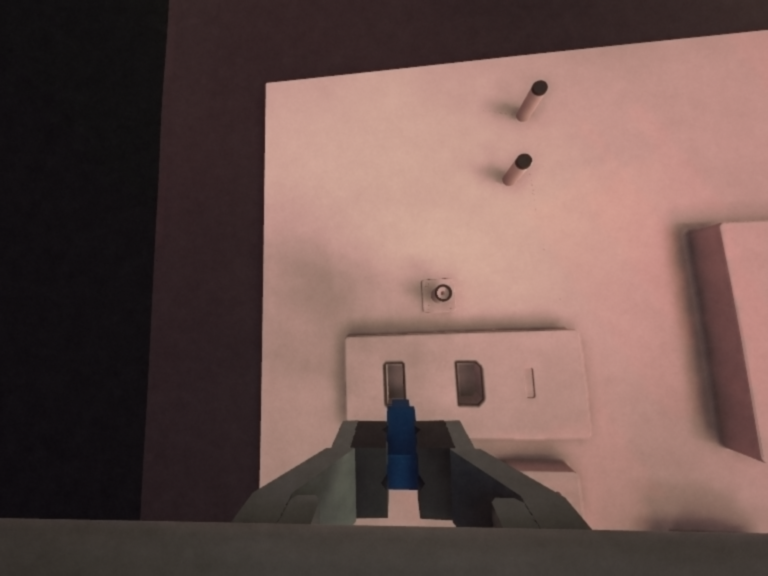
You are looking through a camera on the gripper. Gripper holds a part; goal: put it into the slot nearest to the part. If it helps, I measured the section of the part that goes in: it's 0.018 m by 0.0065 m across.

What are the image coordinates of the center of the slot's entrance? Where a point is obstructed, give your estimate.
(394, 384)

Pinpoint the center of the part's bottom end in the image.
(401, 422)

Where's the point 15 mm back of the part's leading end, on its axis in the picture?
(402, 447)

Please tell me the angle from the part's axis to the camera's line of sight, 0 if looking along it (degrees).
27

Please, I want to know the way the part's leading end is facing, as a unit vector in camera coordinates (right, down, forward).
[0.05, 0.02, 1.00]

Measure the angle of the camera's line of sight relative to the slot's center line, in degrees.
16

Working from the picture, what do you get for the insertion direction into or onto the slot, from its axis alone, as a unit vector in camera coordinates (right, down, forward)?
[0.08, 0.10, 0.99]

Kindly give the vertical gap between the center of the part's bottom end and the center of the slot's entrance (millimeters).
30.2

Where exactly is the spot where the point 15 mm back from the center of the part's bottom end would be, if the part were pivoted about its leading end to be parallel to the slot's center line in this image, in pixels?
(401, 443)

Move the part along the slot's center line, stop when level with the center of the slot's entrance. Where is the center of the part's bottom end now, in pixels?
(401, 396)

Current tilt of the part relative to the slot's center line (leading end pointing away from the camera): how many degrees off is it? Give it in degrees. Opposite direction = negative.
-4

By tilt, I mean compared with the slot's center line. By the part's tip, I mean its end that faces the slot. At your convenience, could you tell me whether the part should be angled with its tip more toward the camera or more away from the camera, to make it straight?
Away

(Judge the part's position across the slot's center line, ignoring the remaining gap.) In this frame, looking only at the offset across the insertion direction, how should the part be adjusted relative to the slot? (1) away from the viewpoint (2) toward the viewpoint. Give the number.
2

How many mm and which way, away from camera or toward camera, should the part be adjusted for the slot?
5.3 mm toward the camera.
